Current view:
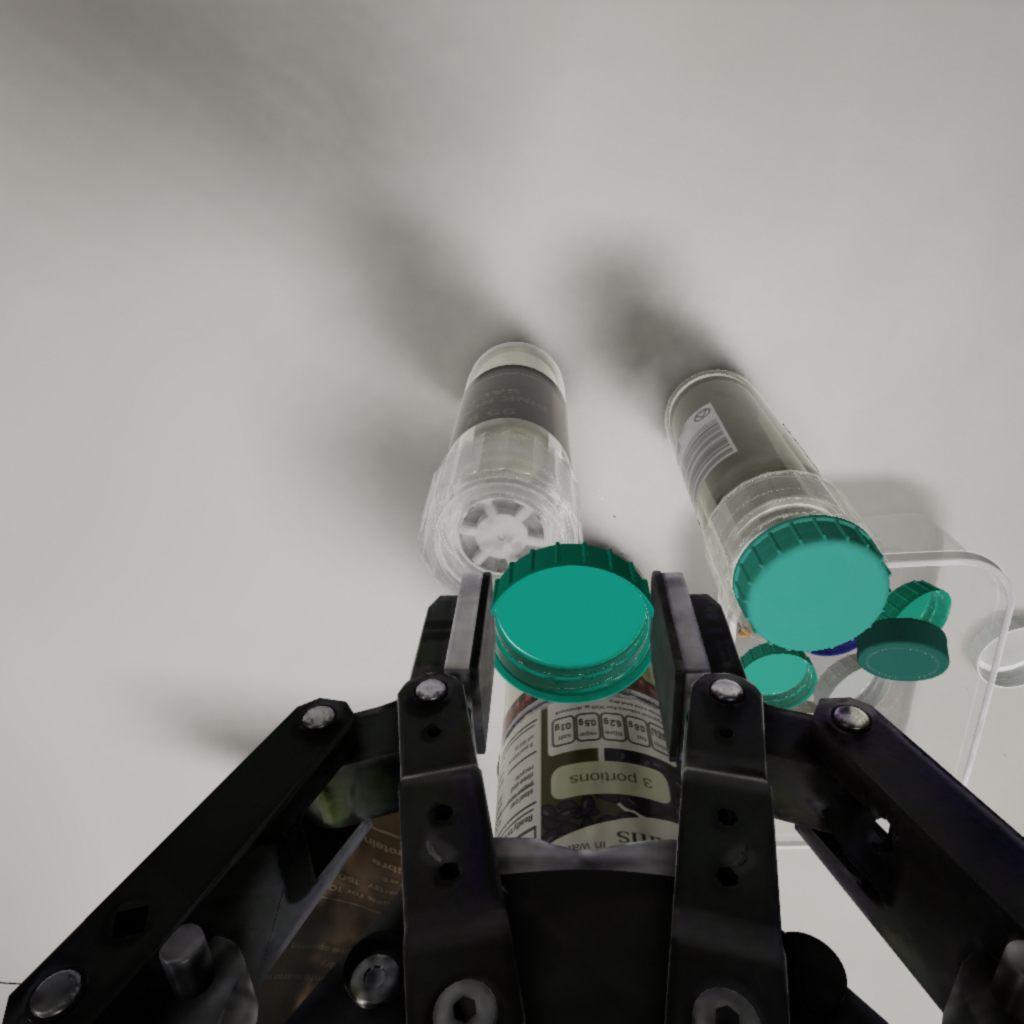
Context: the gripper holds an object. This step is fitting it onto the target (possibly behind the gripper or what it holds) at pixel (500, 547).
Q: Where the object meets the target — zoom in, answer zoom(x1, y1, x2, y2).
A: zoom(320, 240, 770, 690)
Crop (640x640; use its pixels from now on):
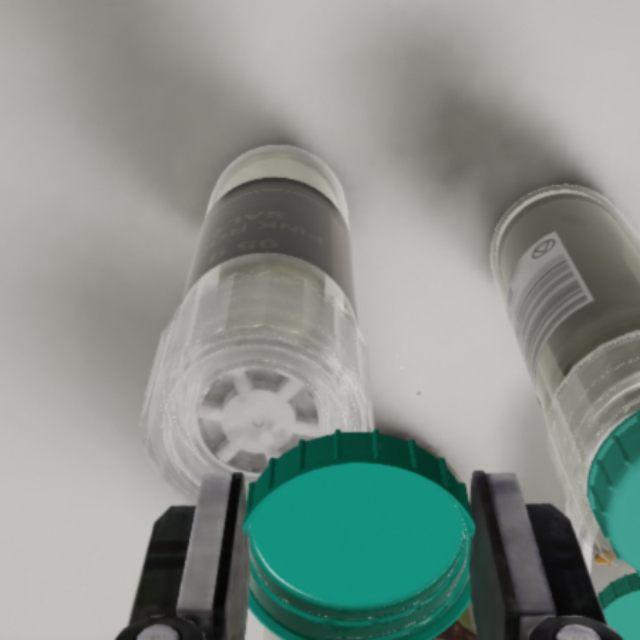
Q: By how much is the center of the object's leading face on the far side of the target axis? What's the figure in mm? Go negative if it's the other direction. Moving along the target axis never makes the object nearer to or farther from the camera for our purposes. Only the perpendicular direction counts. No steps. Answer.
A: -3.0
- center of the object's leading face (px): x=355, y=521
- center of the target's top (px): x=256, y=437
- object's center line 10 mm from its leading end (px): x=357, y=559
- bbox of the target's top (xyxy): [162, 353, 351, 514]
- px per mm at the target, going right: 5.1
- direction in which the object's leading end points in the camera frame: [0.05, -0.51, 0.86]
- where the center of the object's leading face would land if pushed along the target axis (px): x=350, y=426
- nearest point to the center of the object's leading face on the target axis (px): x=247, y=532
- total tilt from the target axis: 1°
